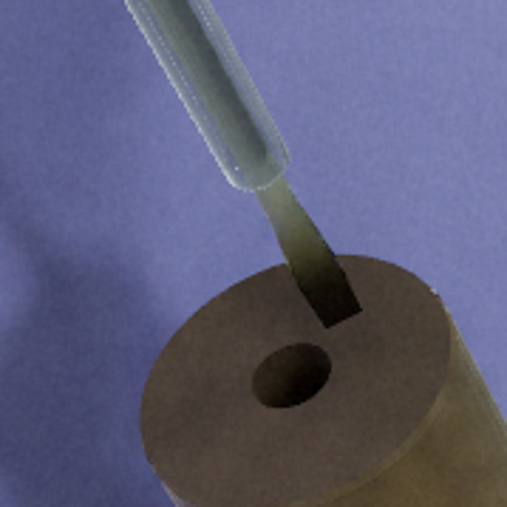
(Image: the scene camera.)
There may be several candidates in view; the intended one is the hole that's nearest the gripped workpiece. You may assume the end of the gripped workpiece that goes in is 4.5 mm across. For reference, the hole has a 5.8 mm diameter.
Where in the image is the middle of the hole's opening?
[291, 375]
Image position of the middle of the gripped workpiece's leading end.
[343, 318]
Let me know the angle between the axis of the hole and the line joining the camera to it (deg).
48°
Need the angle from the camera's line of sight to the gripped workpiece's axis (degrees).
48°
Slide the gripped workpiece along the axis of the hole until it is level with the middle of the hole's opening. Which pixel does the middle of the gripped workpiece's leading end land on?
[352, 335]
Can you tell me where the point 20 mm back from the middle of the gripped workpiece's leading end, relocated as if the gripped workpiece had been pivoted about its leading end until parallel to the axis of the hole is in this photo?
[227, 107]
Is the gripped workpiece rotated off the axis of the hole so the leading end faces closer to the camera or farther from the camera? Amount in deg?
0°
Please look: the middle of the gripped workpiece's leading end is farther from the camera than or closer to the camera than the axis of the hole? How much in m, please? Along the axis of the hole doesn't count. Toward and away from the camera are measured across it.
Farther, 0.0006 m
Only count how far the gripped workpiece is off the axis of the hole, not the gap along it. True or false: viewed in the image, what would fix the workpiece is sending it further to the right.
False
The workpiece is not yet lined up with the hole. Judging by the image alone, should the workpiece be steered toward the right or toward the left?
Toward the left
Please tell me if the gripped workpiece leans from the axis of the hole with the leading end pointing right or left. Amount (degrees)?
0°
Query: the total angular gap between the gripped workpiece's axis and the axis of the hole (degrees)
0°
